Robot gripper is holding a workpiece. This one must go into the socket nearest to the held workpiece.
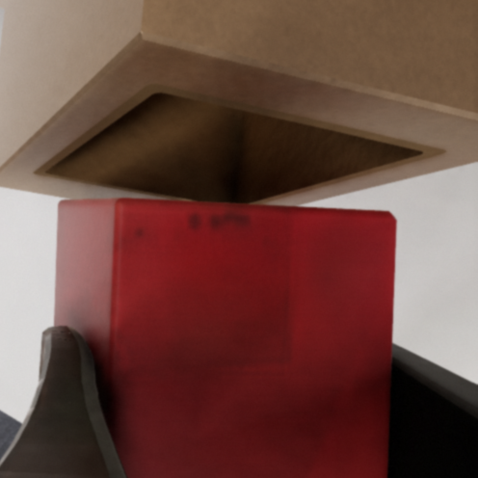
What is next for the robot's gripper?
Tilt the workpiece's back end 13° nearer to the camera, pivoting on its leading end. Roll it 9° clockwise, as seen from its back end. Move the workpiece 2.4 mm further from the camera. Then push it straight in.
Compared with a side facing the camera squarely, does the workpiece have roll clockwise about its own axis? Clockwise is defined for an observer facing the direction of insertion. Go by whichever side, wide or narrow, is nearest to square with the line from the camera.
yes
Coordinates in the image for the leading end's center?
x=200, y=201
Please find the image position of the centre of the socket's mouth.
x=205, y=164
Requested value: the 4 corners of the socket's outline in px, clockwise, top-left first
x=43, y=173, x=156, y=91, x=431, y=152, x=233, y=207
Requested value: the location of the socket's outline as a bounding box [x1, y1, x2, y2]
[43, 91, 431, 207]
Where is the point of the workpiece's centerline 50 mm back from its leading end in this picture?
x=188, y=440
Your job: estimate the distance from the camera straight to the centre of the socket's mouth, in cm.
13.3 cm
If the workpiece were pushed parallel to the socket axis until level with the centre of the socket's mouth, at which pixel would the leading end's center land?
x=203, y=160
